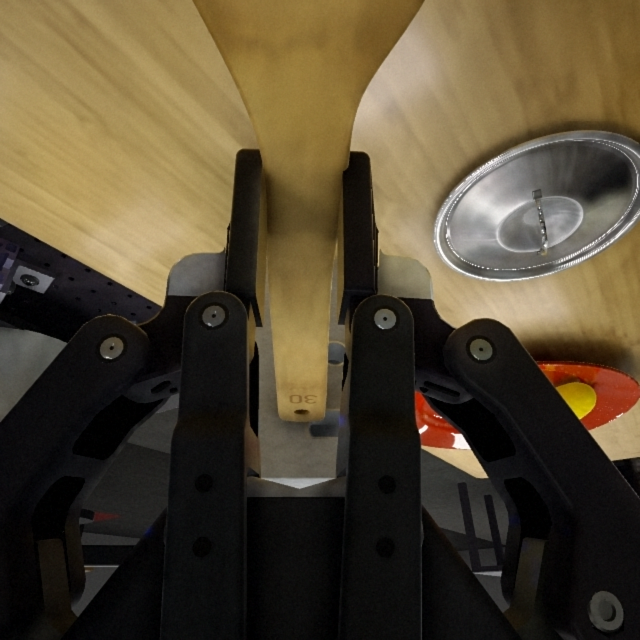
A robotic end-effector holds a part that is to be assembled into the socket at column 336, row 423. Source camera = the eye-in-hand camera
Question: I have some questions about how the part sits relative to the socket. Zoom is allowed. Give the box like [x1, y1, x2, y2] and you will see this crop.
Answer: [200, 280, 420, 500]
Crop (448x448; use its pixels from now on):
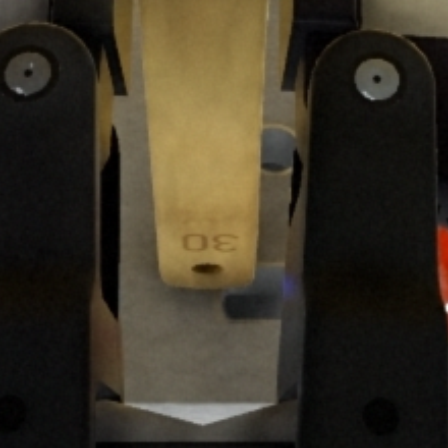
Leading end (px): (207, 274)
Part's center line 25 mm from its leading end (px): (207, 237)
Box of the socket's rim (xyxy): [222, 265, 333, 320]
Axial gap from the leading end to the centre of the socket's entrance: 0.7 mm
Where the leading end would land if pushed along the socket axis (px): (207, 275)

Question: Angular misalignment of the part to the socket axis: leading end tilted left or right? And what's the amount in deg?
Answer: 0°

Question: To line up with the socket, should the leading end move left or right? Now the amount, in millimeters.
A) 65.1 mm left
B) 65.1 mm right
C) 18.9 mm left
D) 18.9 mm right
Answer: D

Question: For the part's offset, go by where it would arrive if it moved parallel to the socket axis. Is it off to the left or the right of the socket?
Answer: left

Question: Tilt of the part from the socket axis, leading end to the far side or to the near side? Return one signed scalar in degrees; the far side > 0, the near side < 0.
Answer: -1

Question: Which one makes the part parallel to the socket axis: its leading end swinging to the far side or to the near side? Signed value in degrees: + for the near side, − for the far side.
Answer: -1

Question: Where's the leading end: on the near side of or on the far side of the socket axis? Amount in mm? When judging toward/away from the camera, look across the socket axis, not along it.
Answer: 3.4 mm to the far side
